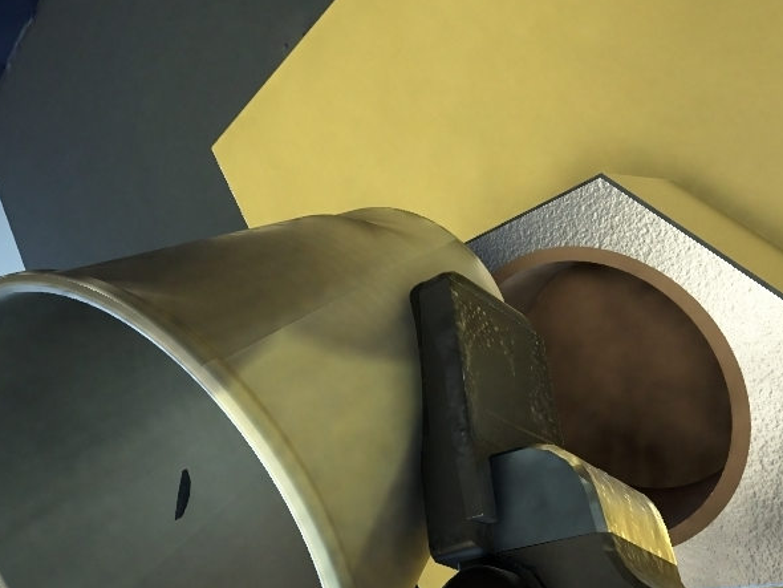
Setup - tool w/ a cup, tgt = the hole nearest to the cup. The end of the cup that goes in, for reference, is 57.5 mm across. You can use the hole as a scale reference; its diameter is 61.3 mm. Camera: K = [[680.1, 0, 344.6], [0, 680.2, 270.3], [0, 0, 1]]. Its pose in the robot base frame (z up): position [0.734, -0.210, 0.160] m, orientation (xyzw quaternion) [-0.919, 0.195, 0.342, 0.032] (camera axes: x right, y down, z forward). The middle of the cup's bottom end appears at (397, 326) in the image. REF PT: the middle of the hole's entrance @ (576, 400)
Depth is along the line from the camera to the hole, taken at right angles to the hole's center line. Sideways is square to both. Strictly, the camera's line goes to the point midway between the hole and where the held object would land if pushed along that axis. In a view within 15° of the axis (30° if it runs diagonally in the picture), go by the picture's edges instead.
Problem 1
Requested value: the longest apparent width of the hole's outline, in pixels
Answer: 300 px

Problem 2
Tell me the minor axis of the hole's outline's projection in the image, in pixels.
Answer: 253 px

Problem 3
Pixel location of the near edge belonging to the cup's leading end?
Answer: (499, 277)

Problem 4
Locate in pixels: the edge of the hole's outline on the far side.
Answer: (465, 434)

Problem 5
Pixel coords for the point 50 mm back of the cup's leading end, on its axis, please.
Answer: (233, 455)

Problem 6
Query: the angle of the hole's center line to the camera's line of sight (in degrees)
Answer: 26 deg

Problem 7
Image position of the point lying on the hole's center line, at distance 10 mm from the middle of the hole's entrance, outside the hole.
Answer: (557, 410)

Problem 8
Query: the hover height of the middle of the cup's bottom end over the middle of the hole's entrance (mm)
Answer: 35.6 mm

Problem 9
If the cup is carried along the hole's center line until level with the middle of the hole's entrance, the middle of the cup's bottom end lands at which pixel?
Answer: (484, 305)

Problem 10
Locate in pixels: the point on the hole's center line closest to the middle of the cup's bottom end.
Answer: (500, 444)

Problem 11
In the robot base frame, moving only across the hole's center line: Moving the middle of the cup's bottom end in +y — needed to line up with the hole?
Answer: No

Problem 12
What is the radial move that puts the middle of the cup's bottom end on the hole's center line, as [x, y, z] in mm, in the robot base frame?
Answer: [12.3, -26.8, 0.0]

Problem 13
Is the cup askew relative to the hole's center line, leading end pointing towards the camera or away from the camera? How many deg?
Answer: Away, 1 deg

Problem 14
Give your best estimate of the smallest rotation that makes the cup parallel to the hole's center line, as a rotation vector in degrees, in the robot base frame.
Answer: [-14, -2, 0]

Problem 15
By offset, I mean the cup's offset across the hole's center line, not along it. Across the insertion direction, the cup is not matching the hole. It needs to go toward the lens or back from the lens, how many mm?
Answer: Toward the lens, 11.9 mm.

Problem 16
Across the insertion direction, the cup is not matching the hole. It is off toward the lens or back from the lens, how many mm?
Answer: Back from the lens, 11.9 mm.

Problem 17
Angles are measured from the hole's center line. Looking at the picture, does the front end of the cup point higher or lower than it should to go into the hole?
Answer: higher

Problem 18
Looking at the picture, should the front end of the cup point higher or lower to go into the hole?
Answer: lower
